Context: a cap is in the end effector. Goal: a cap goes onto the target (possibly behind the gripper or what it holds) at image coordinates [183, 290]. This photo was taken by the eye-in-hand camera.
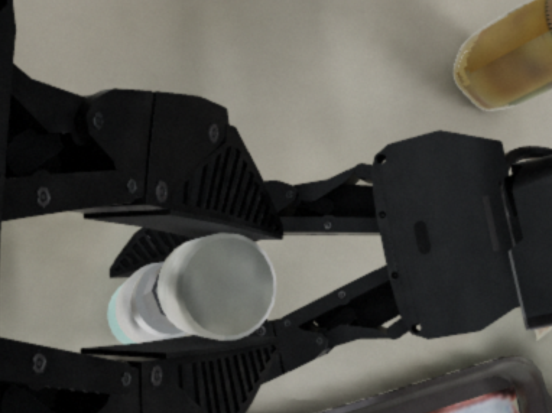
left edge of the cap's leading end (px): (157, 284)
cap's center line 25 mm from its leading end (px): (228, 286)
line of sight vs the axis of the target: 15 degrees
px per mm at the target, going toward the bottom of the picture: 2.6
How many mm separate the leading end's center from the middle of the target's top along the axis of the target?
Hard to tell from nearly end-on: probably 27 to 56 mm. A side view would settle it.
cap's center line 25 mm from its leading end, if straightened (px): (226, 275)
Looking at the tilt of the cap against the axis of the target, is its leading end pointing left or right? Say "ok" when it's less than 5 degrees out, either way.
ok
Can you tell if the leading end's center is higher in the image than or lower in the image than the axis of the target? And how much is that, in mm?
lower, 5 mm
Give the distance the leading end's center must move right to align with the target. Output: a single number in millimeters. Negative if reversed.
+5
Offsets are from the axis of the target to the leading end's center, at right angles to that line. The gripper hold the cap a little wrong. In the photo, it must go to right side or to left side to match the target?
Right side
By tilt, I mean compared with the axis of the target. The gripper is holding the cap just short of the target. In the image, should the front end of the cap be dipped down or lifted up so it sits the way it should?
down
